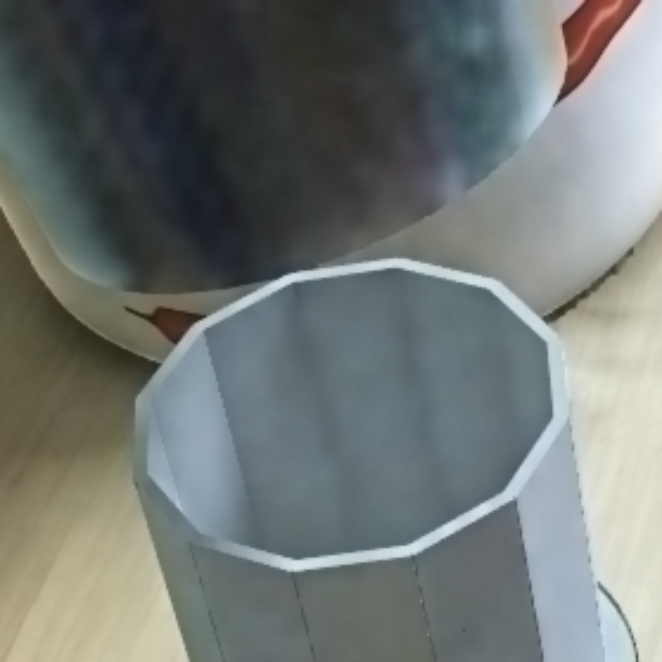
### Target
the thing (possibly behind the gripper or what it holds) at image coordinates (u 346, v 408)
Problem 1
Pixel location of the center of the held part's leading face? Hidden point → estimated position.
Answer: [304, 139]
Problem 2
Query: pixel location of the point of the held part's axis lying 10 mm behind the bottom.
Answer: [265, 36]
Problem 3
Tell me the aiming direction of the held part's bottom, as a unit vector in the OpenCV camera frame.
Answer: [0.33, 0.72, 0.61]
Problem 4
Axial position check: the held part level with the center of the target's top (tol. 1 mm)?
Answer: no
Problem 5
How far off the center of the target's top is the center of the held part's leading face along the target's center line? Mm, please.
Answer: 29 mm
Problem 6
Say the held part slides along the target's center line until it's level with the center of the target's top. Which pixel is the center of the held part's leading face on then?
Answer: [358, 385]
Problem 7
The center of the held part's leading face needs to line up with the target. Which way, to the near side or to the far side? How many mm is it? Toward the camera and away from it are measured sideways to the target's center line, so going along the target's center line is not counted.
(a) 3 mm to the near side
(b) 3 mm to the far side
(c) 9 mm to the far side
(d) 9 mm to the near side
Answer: a
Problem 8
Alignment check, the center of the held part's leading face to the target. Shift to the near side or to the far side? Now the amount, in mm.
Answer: near side, 3 mm
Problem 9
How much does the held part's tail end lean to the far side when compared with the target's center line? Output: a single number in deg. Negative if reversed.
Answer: 12
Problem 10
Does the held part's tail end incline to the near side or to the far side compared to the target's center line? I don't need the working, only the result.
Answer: far side
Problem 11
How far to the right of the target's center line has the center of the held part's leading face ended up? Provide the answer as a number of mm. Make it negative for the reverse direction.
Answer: 2
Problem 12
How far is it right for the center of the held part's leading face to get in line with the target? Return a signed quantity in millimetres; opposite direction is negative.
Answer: -2
